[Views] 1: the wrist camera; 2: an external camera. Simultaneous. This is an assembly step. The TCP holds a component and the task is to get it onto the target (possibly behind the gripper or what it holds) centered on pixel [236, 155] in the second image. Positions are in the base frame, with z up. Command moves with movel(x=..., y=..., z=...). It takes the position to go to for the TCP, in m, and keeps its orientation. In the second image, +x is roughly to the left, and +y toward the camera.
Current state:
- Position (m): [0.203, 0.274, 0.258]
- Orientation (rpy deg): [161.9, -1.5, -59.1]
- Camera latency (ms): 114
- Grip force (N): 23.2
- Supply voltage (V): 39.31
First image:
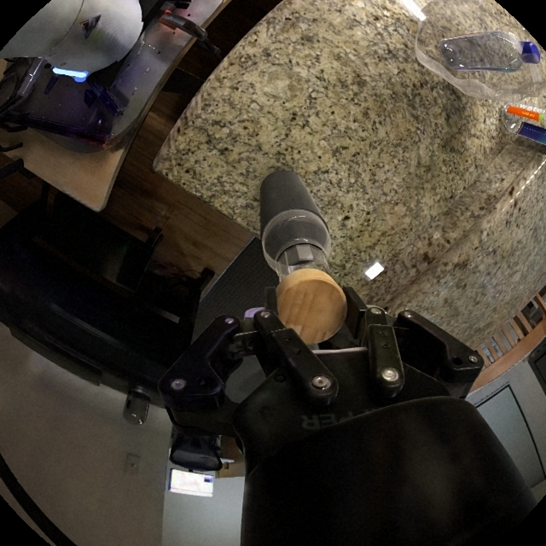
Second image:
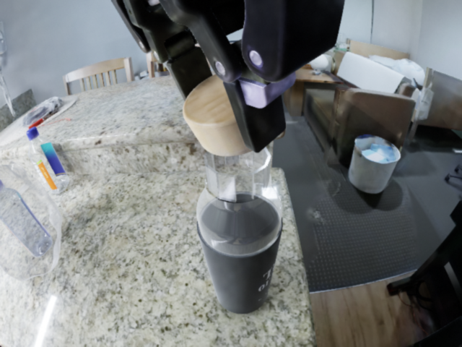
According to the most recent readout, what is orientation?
[161.9, -1.5, -59.1]
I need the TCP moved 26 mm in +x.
movel(x=0.229, y=0.274, z=0.258)
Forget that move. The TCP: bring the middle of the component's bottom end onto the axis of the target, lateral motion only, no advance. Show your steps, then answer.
Now at [0.203, 0.274, 0.258]
Move by [0.002, -0.002, 0.000]
x: 0.203 + 0.002 = 0.205
y: 0.274 - 0.002 = 0.272
z: 0.258 + 0.000 = 0.258
So: movel(x=0.205, y=0.272, z=0.258)
